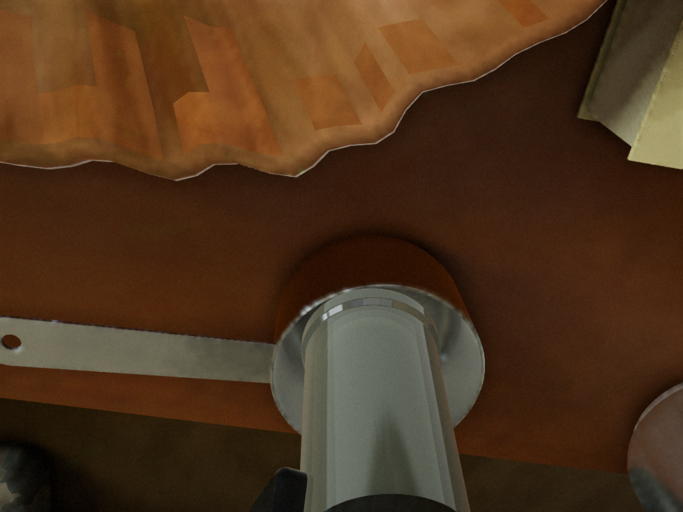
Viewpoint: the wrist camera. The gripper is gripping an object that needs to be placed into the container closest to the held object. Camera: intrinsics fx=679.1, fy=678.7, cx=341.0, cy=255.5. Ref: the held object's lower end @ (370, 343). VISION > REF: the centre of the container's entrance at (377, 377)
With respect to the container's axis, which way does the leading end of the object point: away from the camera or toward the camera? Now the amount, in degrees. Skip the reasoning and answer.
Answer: 4 deg toward
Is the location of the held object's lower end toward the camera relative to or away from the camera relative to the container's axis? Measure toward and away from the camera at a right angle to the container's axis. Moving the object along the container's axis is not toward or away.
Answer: toward
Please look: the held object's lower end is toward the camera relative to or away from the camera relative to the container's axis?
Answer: toward
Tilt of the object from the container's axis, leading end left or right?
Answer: right
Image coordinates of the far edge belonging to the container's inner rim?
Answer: (388, 454)
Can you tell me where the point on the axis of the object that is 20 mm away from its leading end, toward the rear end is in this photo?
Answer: (374, 402)
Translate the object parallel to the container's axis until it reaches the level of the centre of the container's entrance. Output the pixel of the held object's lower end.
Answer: (369, 340)
